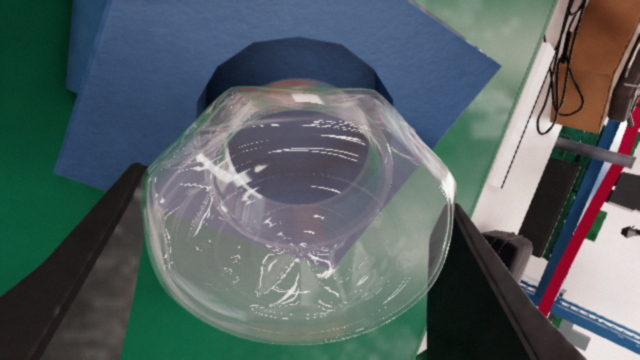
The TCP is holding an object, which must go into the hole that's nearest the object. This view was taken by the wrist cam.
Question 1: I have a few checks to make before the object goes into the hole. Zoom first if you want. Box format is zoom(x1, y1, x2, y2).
zoom(120, 0, 460, 340)
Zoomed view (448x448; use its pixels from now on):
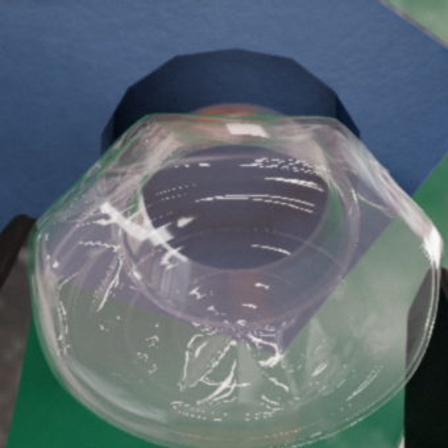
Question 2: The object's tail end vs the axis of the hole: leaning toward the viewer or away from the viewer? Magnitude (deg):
Toward, 1 degree
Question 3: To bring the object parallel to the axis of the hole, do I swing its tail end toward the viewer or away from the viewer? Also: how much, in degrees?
Away, 1 degree
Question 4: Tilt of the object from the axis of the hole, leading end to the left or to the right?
Right
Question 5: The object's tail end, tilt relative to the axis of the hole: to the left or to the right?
Left
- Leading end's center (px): (236, 196)
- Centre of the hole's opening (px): (232, 180)
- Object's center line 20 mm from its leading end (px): (237, 251)
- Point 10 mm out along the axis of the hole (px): (235, 203)
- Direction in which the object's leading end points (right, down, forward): [-0.05, -0.57, 0.82]
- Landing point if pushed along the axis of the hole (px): (234, 180)
